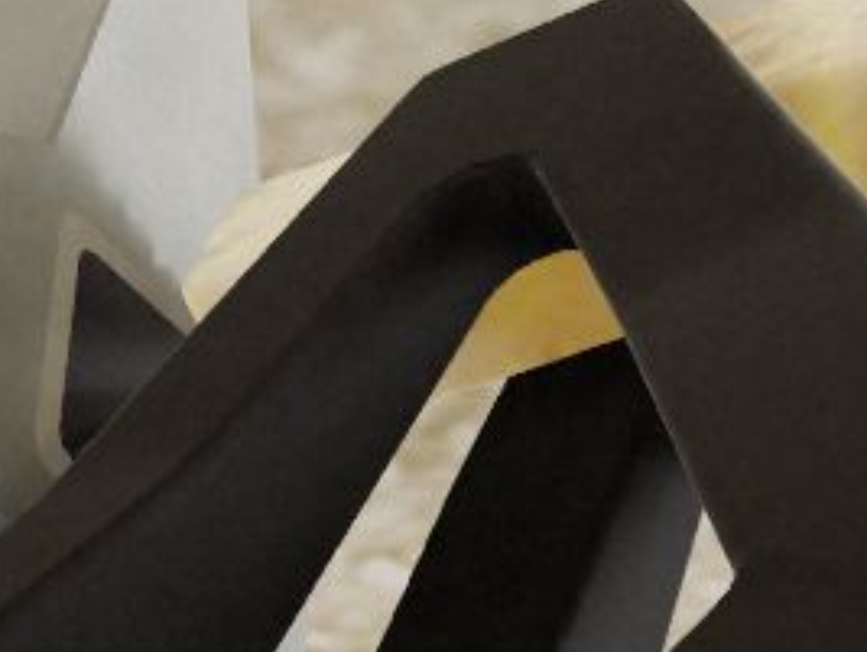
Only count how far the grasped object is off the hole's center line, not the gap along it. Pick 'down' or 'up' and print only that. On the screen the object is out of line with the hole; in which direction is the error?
up

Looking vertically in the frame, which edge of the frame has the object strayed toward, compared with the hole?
The top edge

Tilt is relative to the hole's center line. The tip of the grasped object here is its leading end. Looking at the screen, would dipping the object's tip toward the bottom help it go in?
Yes

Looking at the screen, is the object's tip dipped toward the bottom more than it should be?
No

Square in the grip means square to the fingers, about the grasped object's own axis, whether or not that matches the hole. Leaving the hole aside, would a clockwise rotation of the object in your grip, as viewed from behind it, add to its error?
Yes

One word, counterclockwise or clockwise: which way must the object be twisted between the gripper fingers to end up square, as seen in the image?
counterclockwise

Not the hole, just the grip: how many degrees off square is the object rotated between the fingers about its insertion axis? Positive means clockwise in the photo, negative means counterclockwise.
10°

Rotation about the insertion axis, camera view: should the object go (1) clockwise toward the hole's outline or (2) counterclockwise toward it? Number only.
2

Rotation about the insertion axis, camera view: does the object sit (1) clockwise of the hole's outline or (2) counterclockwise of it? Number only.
1

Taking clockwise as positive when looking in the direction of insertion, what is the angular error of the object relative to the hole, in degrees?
21°

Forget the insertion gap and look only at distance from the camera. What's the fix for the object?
Move it toward the camera.

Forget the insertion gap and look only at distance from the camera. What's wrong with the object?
Too far from the camera.

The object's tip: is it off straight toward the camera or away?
Away, by 5°.

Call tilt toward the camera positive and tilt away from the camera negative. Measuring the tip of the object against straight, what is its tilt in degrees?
-5°

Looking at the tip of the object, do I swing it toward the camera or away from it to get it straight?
Toward
